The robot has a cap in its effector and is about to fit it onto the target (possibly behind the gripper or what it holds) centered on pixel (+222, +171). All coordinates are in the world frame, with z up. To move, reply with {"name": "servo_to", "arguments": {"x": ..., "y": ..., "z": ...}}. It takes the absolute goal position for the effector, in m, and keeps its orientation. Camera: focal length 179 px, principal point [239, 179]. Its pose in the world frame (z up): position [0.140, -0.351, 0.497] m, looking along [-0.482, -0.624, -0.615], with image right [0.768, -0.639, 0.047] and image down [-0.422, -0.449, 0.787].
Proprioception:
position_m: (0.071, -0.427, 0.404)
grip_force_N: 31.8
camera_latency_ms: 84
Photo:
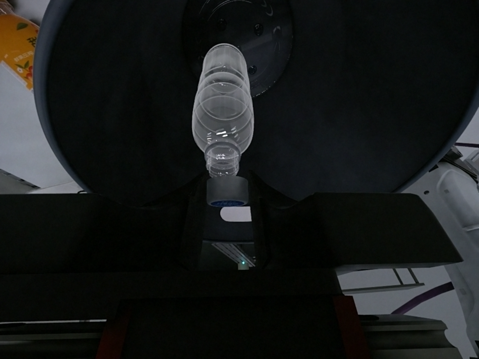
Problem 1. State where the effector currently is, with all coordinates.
(0.071, -0.427, 0.404)
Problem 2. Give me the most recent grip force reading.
31.8 N
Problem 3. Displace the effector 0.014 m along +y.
{"name": "servo_to", "arguments": {"x": 0.071, "y": -0.413, "z": 0.404}}
